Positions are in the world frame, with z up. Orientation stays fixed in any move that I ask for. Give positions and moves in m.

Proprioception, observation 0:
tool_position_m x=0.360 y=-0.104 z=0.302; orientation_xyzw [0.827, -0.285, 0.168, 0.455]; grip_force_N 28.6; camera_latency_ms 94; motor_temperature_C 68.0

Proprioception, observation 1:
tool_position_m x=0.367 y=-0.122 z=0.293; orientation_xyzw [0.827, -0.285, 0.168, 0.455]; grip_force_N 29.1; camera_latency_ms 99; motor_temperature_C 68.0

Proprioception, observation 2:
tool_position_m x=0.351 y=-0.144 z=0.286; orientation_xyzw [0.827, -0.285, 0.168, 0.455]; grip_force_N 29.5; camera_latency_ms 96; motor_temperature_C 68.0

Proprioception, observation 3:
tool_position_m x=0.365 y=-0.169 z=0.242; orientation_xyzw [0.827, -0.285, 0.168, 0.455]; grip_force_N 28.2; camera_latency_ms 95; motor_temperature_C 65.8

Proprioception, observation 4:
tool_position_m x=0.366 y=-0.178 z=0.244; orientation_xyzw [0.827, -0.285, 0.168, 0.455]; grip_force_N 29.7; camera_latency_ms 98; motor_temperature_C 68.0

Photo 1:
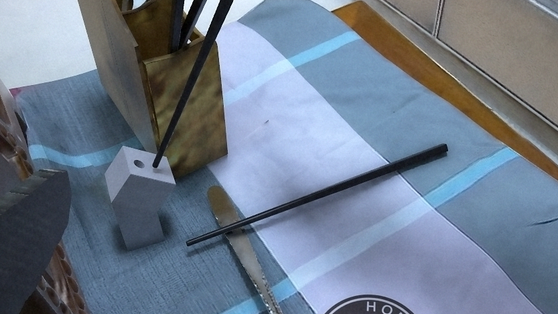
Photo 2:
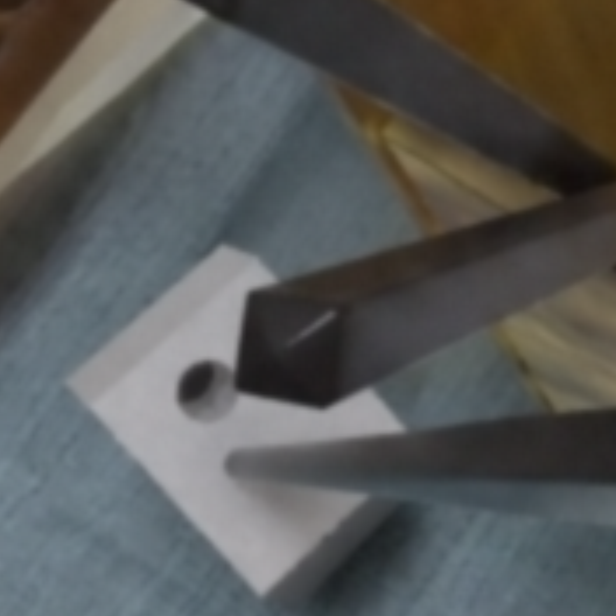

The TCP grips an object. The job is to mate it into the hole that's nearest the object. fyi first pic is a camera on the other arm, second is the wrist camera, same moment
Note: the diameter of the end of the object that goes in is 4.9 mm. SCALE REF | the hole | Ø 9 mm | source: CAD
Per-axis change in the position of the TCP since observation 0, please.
x=0.006 y=-0.074 z=-0.058
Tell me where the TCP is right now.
x=0.366 y=-0.178 z=0.244
